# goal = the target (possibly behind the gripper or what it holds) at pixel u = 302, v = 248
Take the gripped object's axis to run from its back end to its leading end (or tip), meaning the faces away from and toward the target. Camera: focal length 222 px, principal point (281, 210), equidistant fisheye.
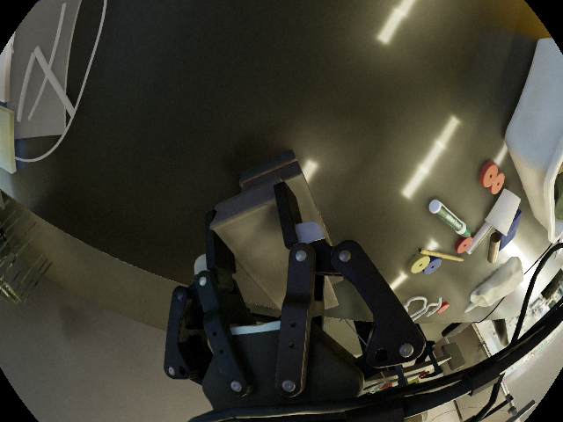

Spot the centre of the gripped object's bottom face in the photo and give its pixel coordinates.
(284, 253)
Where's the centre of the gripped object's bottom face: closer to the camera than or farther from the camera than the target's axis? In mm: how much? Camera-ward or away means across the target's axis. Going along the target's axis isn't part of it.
closer, 6.3 mm
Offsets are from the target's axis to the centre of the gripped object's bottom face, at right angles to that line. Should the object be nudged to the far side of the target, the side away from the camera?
Yes
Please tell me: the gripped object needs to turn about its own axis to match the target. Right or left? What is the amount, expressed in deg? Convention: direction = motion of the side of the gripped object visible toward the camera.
right, 1 deg
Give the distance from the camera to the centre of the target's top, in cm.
18.9 cm
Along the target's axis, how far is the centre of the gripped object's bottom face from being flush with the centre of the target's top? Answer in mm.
7.5 mm
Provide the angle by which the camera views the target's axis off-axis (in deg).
44 deg
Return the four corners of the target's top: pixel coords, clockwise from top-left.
(239, 199), (304, 172), (344, 280), (300, 295)
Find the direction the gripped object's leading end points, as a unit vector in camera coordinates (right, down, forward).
[-0.10, -0.55, 0.83]
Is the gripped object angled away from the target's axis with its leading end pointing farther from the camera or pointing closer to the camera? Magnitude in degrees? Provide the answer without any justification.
0 deg
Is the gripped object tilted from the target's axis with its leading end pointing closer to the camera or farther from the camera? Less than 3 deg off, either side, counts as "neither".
neither
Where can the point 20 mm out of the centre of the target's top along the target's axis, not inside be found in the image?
(306, 266)
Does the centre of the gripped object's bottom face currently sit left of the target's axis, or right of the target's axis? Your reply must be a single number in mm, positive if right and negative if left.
-15.8
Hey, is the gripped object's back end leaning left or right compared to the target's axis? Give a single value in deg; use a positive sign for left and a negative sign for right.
-1
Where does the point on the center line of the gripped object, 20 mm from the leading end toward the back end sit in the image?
(287, 271)
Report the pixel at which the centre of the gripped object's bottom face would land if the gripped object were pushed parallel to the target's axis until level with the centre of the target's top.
(283, 246)
